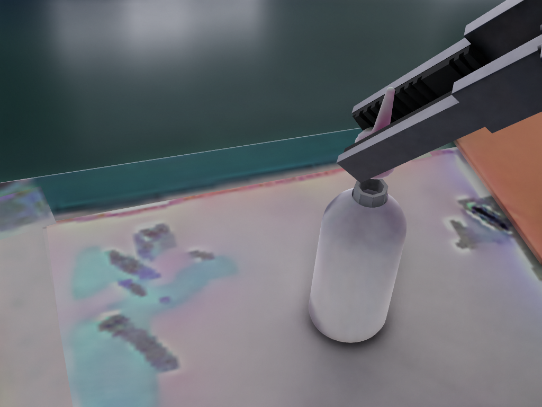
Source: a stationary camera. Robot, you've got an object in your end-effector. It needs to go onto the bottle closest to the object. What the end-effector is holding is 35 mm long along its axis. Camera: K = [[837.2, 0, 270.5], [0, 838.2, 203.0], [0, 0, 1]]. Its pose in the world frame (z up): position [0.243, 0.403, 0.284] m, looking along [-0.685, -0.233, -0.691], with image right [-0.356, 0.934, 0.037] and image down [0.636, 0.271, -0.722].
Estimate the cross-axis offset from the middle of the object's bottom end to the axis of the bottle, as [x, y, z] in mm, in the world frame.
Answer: [0.6, 0.9, 0.0]
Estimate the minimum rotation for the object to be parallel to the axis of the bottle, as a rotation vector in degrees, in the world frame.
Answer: [3, -1, 0]
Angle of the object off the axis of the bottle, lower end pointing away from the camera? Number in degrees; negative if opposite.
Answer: 1
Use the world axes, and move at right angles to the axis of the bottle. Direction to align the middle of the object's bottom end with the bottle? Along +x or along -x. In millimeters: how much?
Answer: +x, 0.6 mm
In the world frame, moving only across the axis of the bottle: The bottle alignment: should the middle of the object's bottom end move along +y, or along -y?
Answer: +y
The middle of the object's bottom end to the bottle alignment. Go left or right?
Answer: Right
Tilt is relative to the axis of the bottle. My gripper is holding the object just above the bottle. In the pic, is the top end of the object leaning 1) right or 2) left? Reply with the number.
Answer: 1
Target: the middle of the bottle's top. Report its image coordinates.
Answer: (371, 186)
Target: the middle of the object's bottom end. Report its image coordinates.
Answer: (372, 164)
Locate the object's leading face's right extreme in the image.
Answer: (394, 168)
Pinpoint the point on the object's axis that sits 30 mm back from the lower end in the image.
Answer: (387, 100)
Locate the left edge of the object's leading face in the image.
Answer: (350, 159)
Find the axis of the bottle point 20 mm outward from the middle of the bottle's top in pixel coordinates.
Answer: (378, 145)
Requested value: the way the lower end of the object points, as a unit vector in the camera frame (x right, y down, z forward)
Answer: [-0.09, 0.70, 0.71]
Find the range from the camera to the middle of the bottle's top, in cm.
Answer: 31.9 cm
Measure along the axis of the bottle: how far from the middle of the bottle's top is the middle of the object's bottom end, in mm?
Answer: 10.1 mm
